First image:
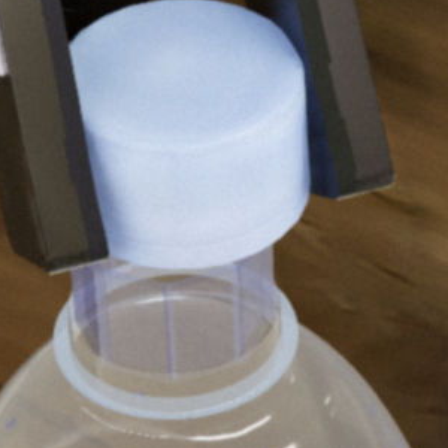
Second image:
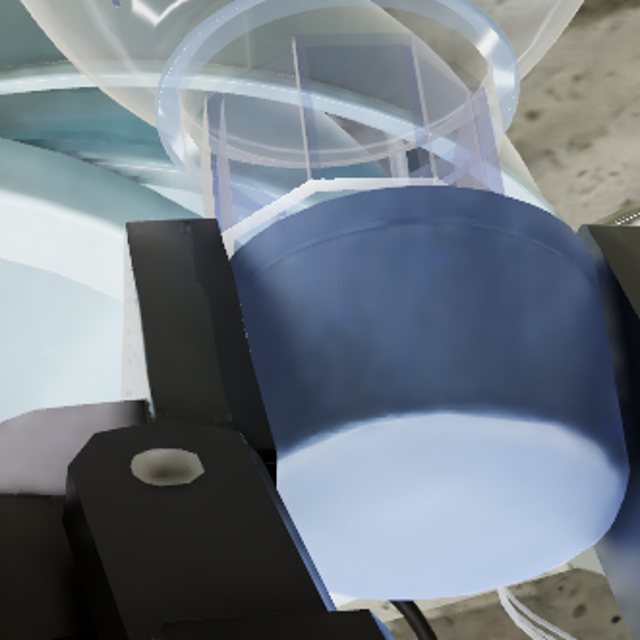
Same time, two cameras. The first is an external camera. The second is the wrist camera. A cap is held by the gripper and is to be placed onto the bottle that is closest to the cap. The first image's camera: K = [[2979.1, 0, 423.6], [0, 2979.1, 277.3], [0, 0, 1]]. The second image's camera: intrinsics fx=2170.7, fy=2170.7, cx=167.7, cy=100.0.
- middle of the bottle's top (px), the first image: (169, 225)
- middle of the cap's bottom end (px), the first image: (186, 189)
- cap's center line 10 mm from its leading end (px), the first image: (182, 124)
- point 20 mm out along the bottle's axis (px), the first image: (162, 92)
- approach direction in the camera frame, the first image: [-0.01, 0.77, 0.64]
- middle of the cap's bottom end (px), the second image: (402, 300)
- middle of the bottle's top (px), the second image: (359, 269)
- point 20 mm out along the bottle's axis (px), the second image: (388, 490)
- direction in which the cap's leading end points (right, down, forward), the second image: [-0.03, -0.77, 0.63]
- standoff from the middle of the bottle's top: 0.0039 m
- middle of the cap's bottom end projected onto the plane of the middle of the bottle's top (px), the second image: (396, 259)
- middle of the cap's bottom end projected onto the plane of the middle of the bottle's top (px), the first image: (187, 214)

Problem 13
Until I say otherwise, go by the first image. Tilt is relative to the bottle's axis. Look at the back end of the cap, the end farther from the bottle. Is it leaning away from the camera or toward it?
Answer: Toward it

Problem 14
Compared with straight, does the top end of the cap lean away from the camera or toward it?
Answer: toward

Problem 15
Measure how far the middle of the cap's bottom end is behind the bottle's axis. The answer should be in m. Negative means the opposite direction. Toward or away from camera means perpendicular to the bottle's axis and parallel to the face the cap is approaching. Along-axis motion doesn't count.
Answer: 0.0021

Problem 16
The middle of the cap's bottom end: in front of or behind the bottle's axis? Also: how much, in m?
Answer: 0.0021 m behind

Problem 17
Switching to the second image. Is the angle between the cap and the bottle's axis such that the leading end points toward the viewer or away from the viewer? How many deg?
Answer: 1° toward

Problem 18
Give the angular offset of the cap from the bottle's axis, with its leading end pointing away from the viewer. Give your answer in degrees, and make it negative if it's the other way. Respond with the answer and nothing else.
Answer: -1
